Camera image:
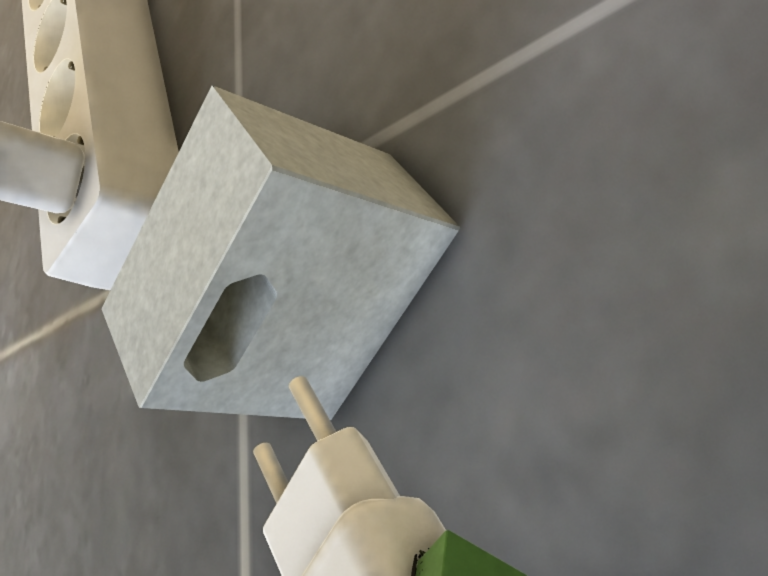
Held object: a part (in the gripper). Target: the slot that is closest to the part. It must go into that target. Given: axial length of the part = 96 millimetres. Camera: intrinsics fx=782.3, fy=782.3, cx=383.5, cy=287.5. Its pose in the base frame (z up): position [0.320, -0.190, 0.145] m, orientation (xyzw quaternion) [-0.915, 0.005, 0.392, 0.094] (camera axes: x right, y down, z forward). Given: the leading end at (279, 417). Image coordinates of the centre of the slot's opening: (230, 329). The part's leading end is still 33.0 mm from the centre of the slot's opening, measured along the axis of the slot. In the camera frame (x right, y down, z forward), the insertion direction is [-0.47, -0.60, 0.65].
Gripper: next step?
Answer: Shift the part 5.7 mm away from the viewer. Then slide it straight in.

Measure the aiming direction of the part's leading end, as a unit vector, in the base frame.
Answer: [-0.72, 0.69, -0.01]

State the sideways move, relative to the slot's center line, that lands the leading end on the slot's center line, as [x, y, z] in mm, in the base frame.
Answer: [-2.8, -3.0, -3.9]

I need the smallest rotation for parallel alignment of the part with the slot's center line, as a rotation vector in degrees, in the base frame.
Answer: [0, 0, 1]

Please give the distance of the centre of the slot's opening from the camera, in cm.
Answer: 18.4 cm

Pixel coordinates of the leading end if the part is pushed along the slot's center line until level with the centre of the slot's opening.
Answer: (223, 313)

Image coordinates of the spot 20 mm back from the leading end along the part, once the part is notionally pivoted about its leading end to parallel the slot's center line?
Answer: (321, 494)
